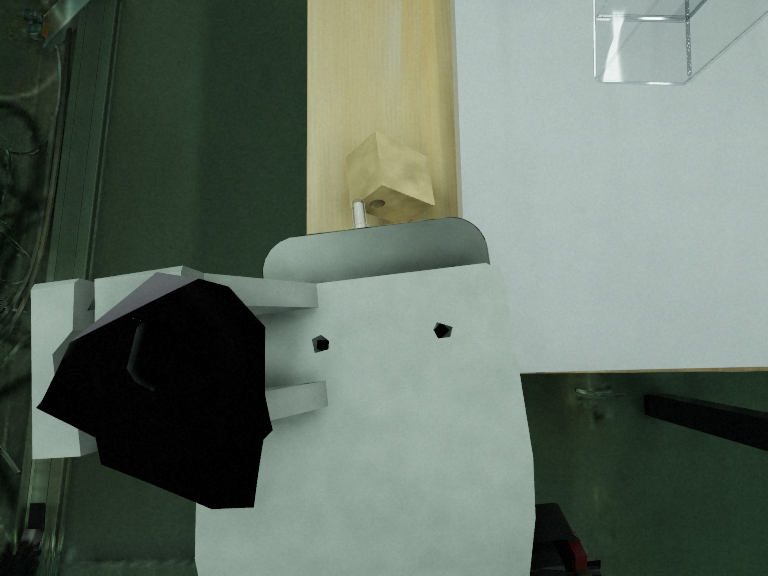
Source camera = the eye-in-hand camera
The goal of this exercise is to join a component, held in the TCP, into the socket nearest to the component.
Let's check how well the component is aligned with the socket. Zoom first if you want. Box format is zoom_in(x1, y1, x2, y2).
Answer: zoom_in(320, 150, 430, 260)
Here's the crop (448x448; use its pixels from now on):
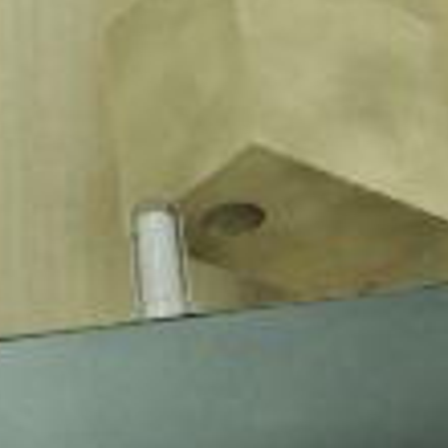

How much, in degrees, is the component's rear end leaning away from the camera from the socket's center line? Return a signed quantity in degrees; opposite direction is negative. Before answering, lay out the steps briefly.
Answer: If it were straight, the component would be seen about 59° from end-on
It's seen about 54° from end-on
Its rear end leans 59 - 54 = 5° closer to the camera, so its leading end points farther from the camera
Final answer: -5

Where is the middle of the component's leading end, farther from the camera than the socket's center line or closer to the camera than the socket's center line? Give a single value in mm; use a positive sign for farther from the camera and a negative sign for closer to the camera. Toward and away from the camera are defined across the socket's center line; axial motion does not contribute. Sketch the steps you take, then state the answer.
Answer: Leading end at (153, 208), socket at (233, 219)
Gap along the axis ≈ 0.3 mm
Pushed straight in, it lands at (153, 206)
Its miss has a component of 21.4 px closer to the camera
Scale that way ≈ 4.11 px/mm
Offset = 21.4 / 4.11 = 5.2 mm
Final answer: -5.2
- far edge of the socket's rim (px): (234, 235)
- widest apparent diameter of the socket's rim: 64 px
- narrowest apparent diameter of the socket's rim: 33 px
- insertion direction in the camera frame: [-0.11, -0.93, 0.34]
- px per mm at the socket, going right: 7.7
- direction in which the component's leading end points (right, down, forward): [-0.11, -0.90, 0.41]
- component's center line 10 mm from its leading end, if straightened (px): (160, 277)
